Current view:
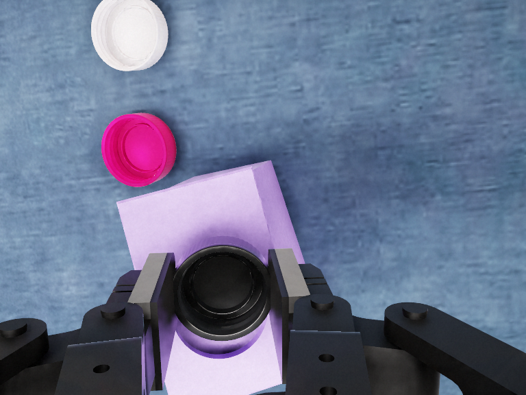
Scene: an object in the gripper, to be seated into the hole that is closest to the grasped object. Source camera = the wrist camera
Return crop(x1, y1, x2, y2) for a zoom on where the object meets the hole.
crop(130, 125, 400, 395)
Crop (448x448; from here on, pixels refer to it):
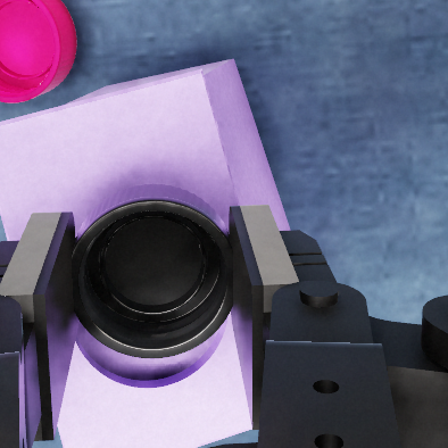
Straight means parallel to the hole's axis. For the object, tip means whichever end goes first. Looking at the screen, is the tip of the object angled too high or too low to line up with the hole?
Too high
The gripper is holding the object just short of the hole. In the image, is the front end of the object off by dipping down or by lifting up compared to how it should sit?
up
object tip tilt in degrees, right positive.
4
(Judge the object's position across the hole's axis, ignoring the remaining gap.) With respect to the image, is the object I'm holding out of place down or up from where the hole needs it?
up
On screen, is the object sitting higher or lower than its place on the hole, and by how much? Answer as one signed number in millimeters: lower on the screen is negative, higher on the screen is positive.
+9.6 mm
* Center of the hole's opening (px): [149, 306]
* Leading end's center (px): [153, 258]
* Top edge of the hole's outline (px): [150, 226]
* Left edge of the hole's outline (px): [68, 308]
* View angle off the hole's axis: 9 degrees
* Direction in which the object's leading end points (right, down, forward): [-0.07, -0.23, 0.97]
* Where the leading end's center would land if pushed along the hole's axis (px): [151, 255]
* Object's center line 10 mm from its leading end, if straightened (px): [157, 263]
